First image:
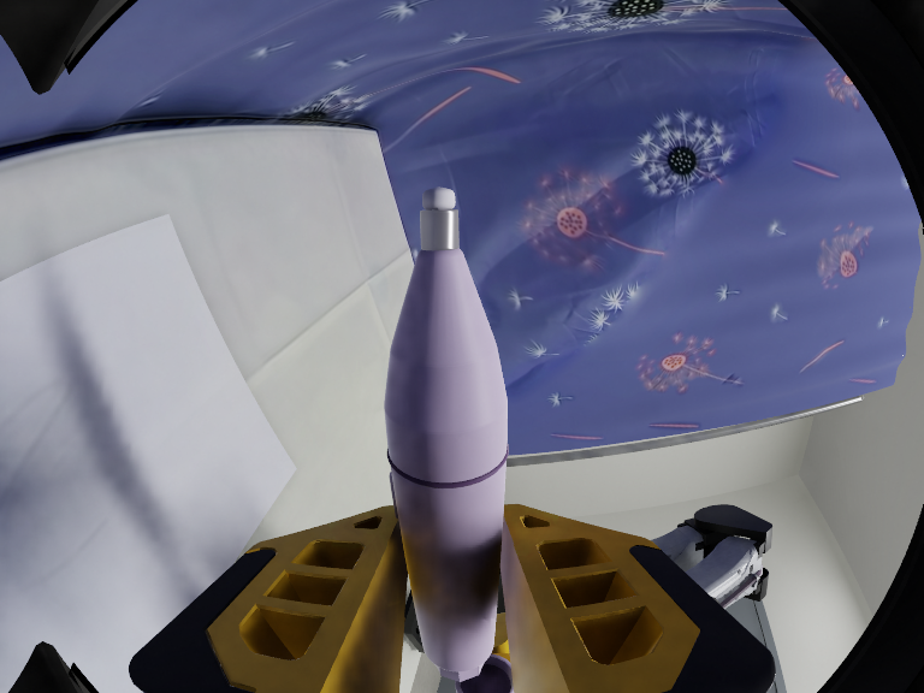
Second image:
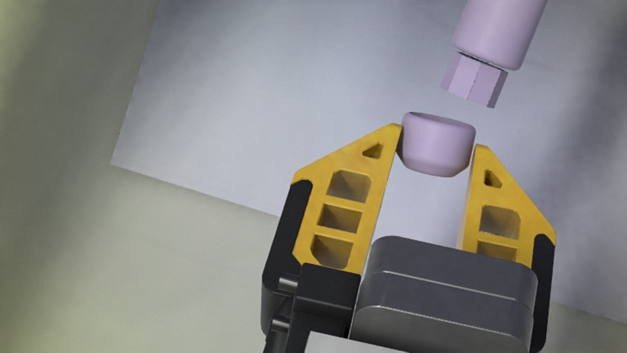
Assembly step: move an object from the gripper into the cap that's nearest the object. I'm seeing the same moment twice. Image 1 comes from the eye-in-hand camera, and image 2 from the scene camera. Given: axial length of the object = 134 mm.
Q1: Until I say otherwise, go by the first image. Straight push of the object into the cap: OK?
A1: Not yet. Swing the object's tail end 10° toward the bottom of the picture, pivoting on its leading end. Move the object 9.0 mm right and 6.0 mm toward the bottom of the picture. Then guide it straight in.
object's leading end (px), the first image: [459, 660]
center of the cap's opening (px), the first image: [486, 680]
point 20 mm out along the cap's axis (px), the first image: [489, 667]
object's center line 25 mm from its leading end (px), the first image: [457, 626]
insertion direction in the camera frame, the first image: [0.02, 0.87, 0.50]
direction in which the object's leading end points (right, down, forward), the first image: [0.02, 0.94, 0.35]
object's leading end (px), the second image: [466, 97]
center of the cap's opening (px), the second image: [440, 119]
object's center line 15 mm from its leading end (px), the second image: [486, 49]
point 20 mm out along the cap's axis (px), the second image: [455, 51]
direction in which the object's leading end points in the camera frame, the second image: [-0.37, 0.92, 0.12]
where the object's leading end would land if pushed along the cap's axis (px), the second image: [461, 121]
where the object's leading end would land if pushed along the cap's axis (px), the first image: [459, 665]
